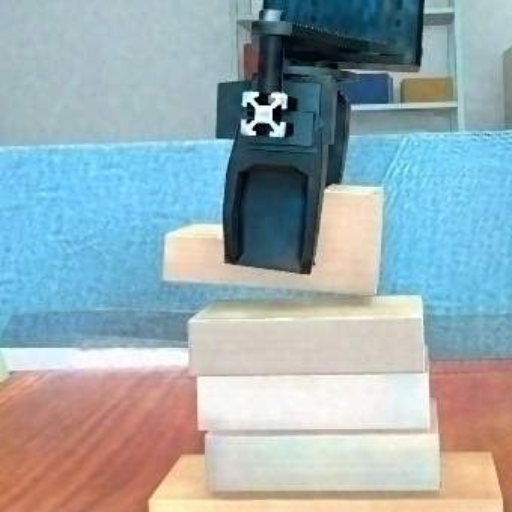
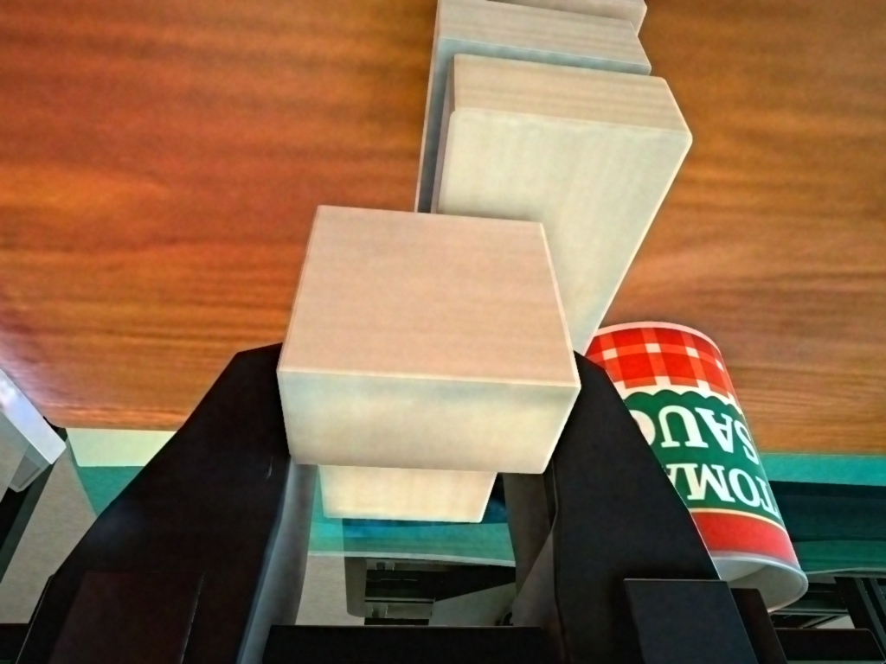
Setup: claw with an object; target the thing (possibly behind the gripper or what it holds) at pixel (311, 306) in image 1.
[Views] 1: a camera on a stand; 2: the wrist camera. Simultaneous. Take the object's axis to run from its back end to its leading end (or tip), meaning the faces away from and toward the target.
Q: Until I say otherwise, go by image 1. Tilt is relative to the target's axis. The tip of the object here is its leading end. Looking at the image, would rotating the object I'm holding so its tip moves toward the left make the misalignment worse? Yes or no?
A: Yes
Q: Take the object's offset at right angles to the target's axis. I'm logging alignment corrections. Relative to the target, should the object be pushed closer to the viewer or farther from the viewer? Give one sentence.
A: It should be pushed closer to the viewer.
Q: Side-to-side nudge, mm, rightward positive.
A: 9.6 mm
